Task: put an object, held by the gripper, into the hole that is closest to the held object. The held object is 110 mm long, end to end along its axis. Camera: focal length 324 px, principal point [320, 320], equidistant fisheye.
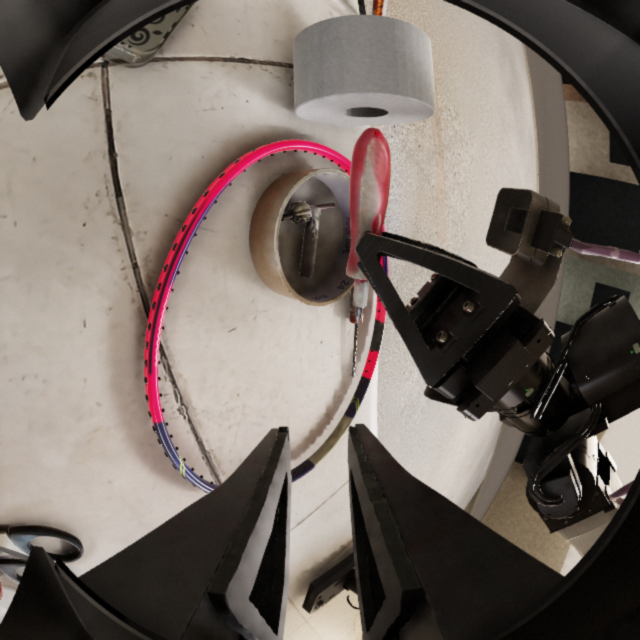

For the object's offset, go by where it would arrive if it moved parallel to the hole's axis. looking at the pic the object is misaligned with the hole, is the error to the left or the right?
to the right

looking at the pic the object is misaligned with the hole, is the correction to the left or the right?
to the left

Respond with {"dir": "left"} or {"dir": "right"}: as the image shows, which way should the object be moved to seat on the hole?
{"dir": "left"}

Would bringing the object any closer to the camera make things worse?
Yes

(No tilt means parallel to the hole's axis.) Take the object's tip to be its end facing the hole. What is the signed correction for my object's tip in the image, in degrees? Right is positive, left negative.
-4°
